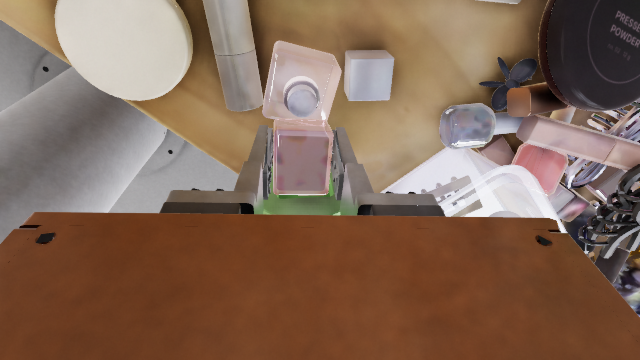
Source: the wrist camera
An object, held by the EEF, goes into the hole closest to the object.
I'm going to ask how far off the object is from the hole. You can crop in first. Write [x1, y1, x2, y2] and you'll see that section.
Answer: [190, 100, 330, 240]
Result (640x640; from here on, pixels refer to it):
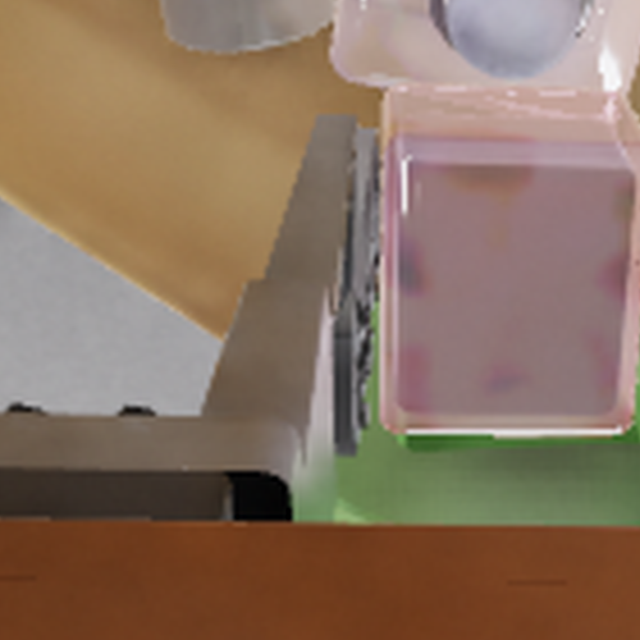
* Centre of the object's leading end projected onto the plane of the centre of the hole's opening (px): (501, 427)
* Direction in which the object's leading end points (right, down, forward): [-0.07, 0.91, 0.42]
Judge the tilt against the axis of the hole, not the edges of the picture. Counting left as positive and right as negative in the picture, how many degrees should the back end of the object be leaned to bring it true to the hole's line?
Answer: 4.3°
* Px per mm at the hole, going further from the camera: 4.4
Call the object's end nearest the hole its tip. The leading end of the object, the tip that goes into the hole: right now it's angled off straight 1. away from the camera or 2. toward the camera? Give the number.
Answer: 2
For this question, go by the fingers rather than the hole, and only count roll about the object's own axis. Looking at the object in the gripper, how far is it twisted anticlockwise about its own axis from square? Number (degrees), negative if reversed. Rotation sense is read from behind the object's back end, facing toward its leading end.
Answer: +3.2
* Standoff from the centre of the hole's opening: 5.1 mm
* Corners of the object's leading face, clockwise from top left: (378, 346), (606, 349), (635, 440), (379, 438)
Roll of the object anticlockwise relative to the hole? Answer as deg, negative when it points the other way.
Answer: +1.9
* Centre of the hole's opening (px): (523, 384)
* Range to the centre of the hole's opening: 19.9 cm
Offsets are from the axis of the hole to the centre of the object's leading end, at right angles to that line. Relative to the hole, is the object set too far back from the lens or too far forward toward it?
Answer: Too far forward toward the lens, 9.2 mm.
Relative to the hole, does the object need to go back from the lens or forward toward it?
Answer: Back from the lens, 9.2 mm.
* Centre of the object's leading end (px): (500, 391)
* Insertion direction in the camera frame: [0.00, 0.85, 0.53]
